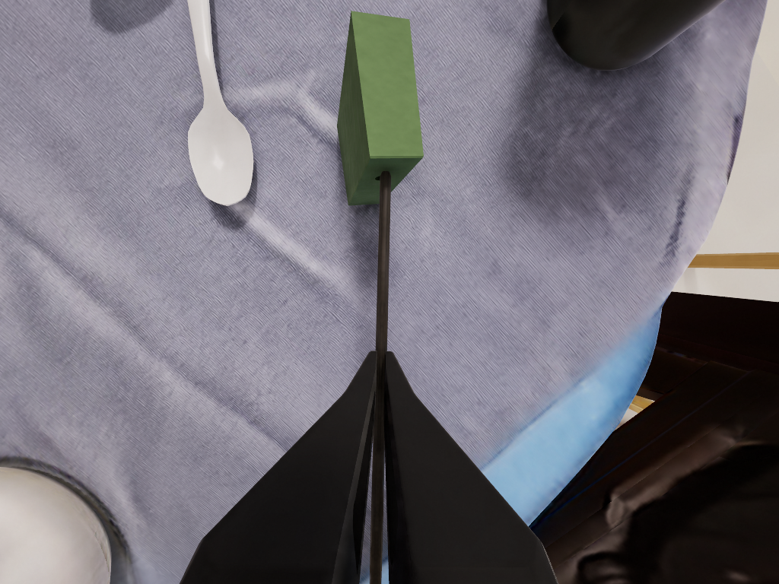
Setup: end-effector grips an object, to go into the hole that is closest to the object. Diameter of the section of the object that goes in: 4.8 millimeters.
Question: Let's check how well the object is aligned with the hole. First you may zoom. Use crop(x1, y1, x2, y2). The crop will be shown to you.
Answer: crop(320, 140, 430, 250)
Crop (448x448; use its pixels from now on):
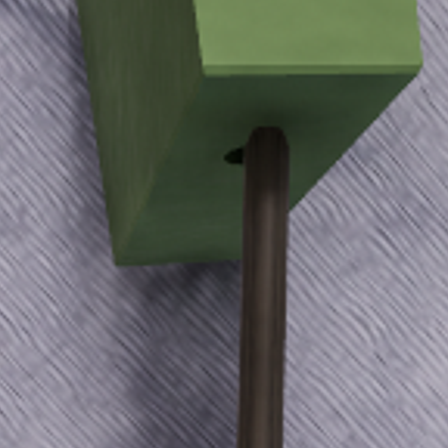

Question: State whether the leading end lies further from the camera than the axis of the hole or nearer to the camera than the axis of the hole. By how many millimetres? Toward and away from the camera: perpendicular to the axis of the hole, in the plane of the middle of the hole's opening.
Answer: Nearer, 8.0 mm

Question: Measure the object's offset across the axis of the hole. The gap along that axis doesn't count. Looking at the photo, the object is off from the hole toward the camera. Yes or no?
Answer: Yes

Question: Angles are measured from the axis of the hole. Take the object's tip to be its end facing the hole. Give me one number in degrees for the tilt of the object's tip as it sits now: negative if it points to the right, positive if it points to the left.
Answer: -9°

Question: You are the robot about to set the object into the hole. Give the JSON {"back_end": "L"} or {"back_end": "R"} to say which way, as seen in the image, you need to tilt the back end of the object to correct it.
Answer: {"back_end": "R"}
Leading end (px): x=267, y=131
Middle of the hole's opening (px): x=252, y=155
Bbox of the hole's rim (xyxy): [223, 144, 280, 165]
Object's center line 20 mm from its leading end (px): x=262, y=343
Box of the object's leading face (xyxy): [244, 123, 290, 139]
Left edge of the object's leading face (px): x=244, y=131
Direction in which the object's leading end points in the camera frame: [0.03, -0.99, -0.14]
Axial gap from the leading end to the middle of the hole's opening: 0.6 mm
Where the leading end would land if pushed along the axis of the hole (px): x=267, y=125
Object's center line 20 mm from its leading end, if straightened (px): x=293, y=341
